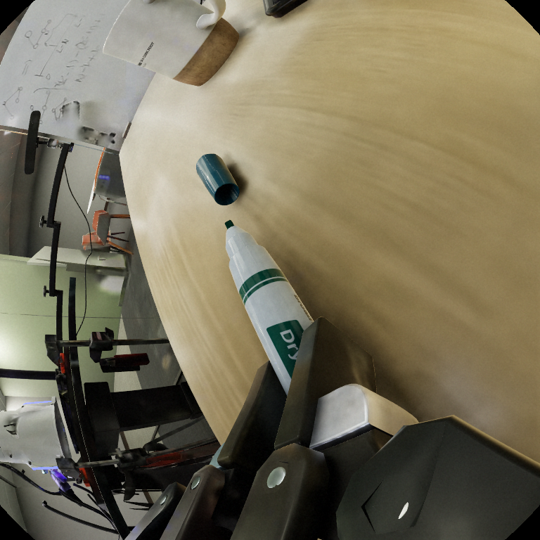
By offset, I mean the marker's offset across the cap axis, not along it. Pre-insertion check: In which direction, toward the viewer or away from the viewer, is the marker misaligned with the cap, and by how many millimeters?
Toward the viewer, 2.4 mm

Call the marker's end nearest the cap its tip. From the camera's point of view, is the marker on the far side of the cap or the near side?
The near side

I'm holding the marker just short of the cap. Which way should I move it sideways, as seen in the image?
Right.
